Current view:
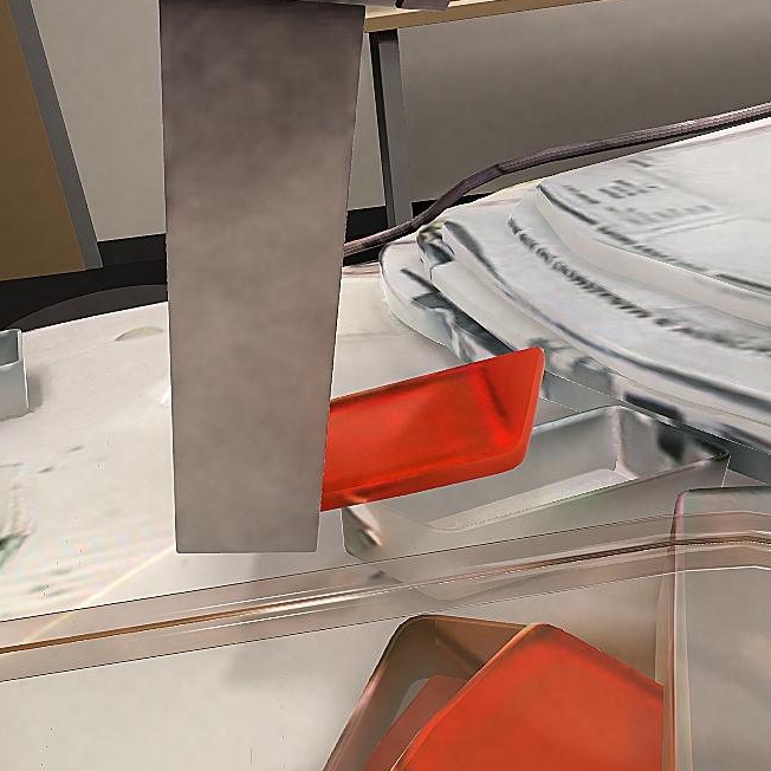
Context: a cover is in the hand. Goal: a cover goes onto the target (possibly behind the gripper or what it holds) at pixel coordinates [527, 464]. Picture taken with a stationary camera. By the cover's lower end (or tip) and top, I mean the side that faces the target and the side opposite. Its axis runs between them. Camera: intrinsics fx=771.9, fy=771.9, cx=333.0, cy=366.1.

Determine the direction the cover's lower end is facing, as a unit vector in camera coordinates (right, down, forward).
[0.24, 0.85, 0.47]
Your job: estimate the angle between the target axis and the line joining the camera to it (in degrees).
55
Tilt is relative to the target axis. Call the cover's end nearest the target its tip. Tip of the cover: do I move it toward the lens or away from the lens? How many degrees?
Toward the lens, 2°
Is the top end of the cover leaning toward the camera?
Yes
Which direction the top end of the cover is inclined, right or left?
It is inclined to the left.
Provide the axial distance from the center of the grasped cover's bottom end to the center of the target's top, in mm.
12
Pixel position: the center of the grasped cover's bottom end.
(386, 448)
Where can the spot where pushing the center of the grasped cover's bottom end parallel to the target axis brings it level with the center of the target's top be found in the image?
(392, 501)
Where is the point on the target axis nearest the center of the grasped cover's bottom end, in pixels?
(527, 411)
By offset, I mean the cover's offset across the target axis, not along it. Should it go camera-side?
No.
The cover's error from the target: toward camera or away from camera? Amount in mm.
Toward camera, 10 mm.
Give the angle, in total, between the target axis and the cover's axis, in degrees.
7
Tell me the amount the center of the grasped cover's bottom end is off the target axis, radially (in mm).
28
